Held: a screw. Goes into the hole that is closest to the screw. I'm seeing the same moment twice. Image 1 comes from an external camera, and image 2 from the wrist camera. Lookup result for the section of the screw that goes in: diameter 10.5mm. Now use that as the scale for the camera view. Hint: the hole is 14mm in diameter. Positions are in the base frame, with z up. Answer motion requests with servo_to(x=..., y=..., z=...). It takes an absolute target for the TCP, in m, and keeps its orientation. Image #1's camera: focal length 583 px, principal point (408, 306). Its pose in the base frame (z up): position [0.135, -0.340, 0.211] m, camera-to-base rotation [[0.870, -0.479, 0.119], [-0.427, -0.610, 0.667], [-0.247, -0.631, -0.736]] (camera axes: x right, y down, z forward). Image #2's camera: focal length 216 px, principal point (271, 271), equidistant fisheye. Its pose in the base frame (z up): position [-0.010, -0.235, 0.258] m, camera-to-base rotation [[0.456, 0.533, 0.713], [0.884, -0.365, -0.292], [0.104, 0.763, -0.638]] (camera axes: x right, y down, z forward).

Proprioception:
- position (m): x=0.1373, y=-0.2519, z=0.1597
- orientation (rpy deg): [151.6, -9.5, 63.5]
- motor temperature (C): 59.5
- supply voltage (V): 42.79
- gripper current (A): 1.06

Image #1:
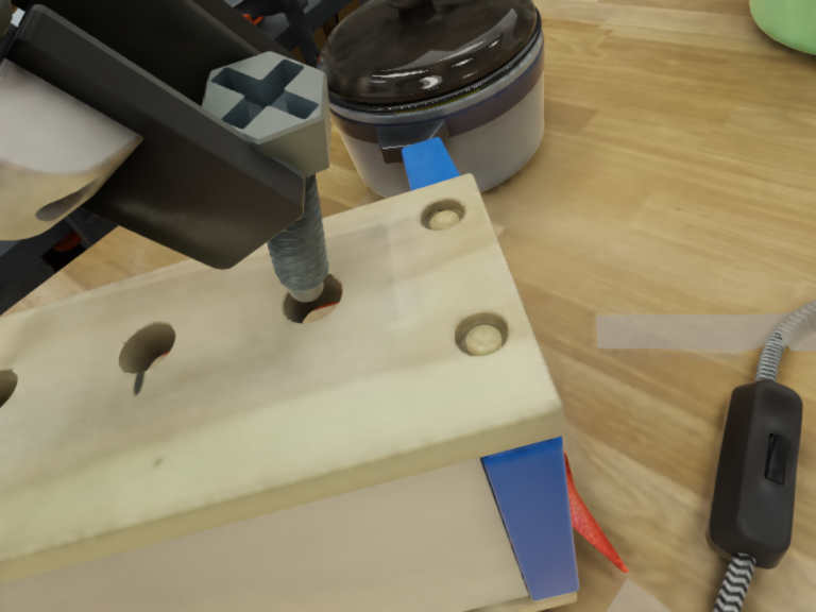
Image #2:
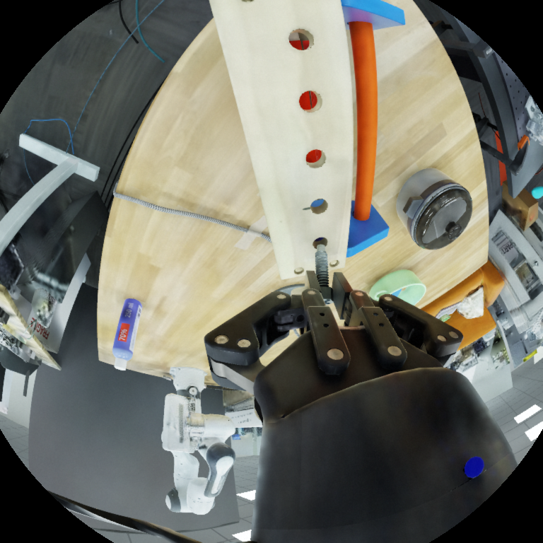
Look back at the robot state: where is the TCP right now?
x=0.1373, y=-0.2519, z=0.1597
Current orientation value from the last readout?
[151.6, -9.5, 63.5]
